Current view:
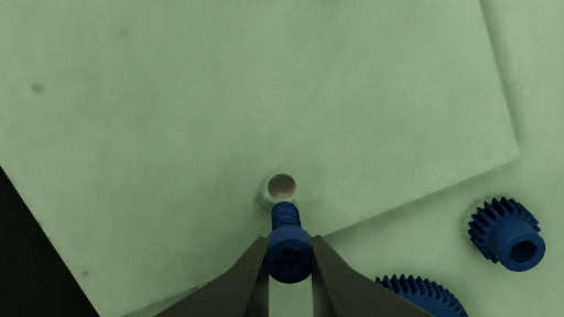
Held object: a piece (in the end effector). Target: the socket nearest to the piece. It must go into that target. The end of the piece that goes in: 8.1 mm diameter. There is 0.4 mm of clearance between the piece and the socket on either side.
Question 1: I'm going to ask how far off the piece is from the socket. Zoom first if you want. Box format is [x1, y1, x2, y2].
[210, 157, 370, 317]
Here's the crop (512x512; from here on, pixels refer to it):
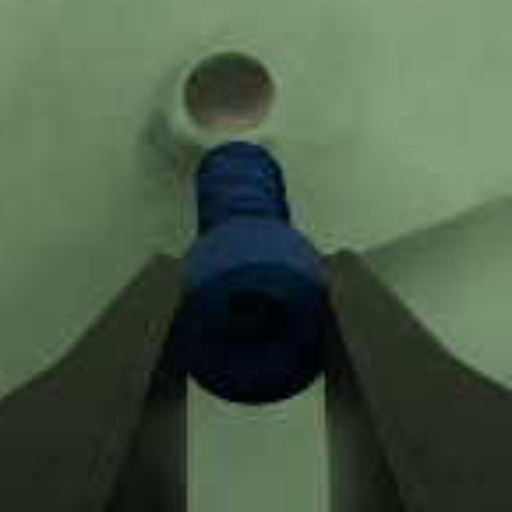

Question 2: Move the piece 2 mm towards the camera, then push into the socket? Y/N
Yes. It's already straight, so go ahead.

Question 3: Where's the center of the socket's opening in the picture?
(229, 95)

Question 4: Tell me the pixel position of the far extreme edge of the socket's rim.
(235, 136)

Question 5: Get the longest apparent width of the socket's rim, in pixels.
89 px

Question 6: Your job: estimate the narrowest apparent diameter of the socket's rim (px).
81 px

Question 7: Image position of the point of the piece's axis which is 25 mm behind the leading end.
(254, 316)

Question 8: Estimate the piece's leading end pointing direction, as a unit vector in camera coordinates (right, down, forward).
[-0.04, -0.32, 0.95]

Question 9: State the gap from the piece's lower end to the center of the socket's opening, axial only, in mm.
16 mm

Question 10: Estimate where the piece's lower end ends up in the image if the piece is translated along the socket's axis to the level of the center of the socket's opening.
(228, 110)
